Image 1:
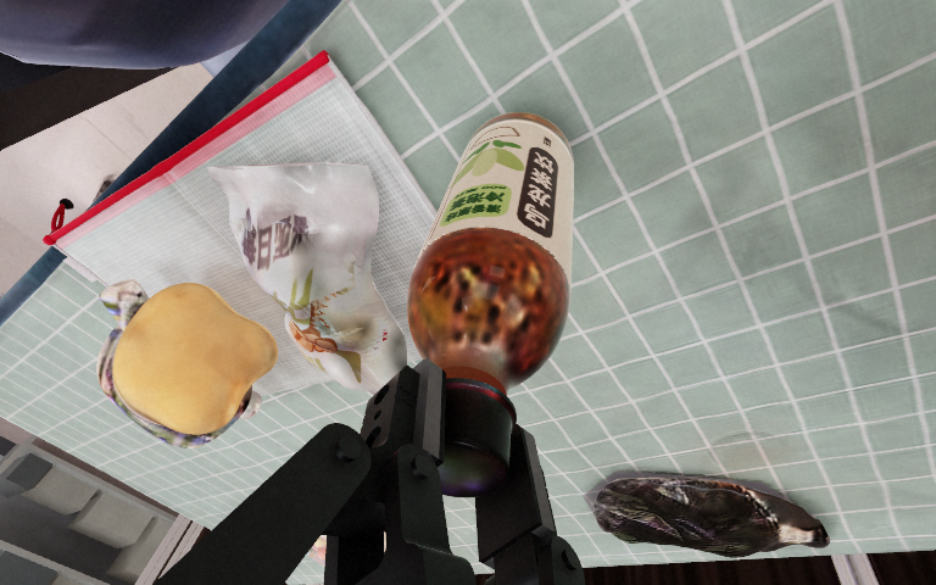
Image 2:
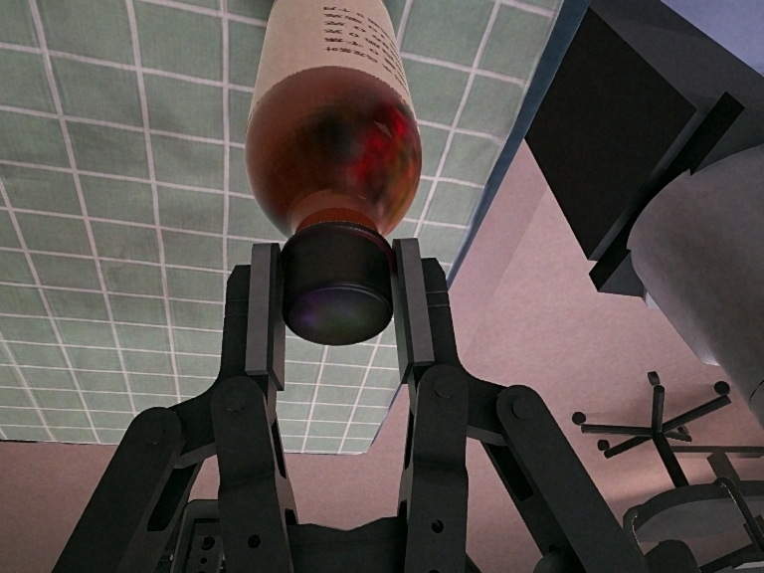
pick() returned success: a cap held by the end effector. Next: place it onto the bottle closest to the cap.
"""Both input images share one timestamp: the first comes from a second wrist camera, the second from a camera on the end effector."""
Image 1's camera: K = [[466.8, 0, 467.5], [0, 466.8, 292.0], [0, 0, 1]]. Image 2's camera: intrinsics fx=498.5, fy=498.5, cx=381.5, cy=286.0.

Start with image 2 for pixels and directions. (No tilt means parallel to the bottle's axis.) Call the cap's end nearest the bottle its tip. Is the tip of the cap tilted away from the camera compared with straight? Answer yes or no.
no
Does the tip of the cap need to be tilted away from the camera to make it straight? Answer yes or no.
yes
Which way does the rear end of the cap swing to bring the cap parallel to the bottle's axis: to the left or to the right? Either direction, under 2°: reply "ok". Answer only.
ok
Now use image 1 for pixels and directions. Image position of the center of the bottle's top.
[467, 392]
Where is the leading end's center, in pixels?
[464, 412]
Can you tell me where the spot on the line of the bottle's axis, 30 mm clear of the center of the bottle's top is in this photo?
[448, 477]
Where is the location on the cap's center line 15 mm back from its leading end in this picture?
[457, 454]
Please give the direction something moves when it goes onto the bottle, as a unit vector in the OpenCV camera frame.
[0.18, -0.65, 0.74]
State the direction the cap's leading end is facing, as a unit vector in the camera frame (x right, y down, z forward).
[0.12, -0.62, 0.77]
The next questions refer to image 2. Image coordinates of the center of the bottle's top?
[337, 241]
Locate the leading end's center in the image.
[337, 261]
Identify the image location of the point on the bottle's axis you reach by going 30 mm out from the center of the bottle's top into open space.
[339, 316]
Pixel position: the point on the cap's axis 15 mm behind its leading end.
[338, 301]
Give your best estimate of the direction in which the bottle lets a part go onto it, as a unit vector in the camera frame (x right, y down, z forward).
[-0.08, -0.73, 0.68]
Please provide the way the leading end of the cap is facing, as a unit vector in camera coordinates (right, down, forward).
[-0.06, -0.78, 0.62]
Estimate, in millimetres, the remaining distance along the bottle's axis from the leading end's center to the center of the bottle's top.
8.2 mm
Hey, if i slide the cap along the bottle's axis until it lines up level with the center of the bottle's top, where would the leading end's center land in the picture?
[337, 242]
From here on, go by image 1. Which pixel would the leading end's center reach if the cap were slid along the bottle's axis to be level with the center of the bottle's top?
[468, 391]
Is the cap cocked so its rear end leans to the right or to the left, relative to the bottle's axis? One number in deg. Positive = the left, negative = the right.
-3
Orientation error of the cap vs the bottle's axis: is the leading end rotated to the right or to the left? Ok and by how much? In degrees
3° left
